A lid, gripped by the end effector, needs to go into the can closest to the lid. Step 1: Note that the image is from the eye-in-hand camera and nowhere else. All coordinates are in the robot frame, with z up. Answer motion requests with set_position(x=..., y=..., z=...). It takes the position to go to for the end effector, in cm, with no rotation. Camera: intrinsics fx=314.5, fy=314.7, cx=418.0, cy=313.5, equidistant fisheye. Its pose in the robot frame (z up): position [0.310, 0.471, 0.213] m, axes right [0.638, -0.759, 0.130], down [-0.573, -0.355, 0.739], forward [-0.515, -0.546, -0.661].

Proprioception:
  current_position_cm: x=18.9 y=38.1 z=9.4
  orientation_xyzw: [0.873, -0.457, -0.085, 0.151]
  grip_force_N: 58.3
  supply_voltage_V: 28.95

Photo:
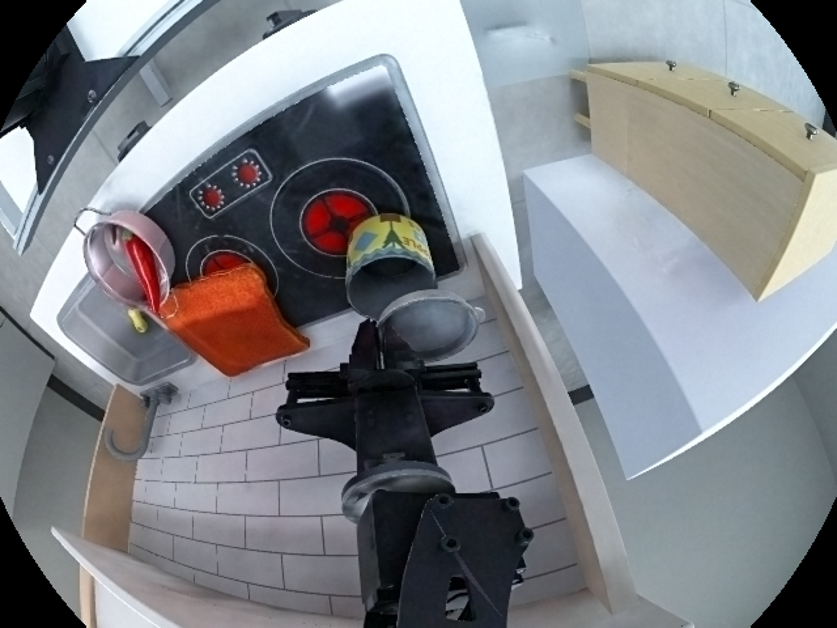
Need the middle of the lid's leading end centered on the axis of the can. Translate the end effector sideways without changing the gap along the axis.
set_position(x=17.8, y=39.6, z=9.4)
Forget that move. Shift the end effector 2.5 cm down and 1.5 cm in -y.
set_position(x=18.9, y=36.6, z=6.9)
